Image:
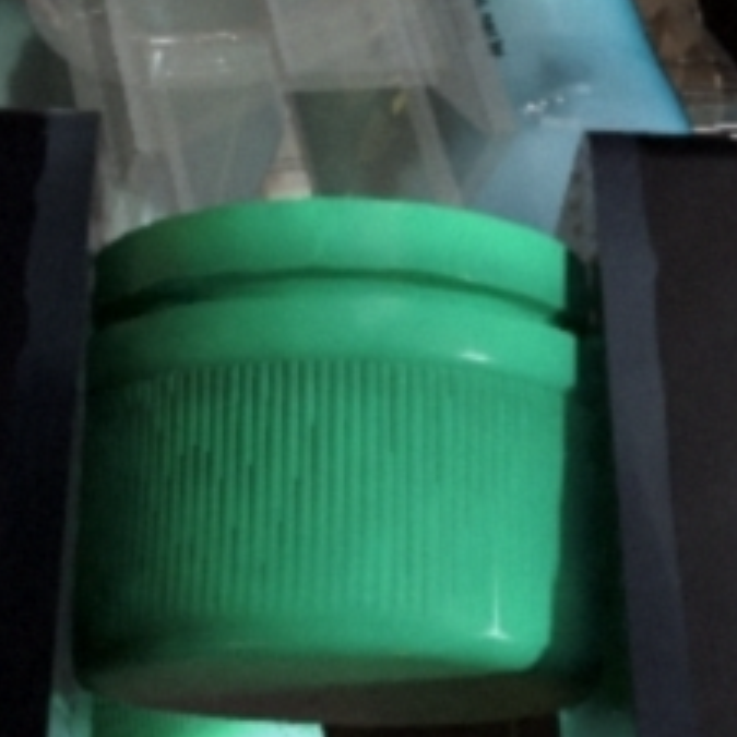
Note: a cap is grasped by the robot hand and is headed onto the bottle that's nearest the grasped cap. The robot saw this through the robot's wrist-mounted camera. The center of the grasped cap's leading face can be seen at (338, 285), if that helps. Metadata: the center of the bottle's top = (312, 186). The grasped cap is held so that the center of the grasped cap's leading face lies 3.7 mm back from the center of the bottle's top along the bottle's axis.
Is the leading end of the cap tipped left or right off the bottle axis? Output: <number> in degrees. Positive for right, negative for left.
15.0
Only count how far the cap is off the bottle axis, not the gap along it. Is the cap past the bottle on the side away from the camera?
Yes
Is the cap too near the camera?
No
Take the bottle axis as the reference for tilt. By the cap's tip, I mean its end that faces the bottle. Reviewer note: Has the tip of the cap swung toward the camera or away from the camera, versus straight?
The tip has swung 6.8° toward the camera.
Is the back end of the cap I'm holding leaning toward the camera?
No.
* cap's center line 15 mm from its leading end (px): (335, 601)
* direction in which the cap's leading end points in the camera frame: [0.03, -0.89, 0.46]
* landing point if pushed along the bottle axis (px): (320, 219)
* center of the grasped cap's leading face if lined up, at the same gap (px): (330, 252)
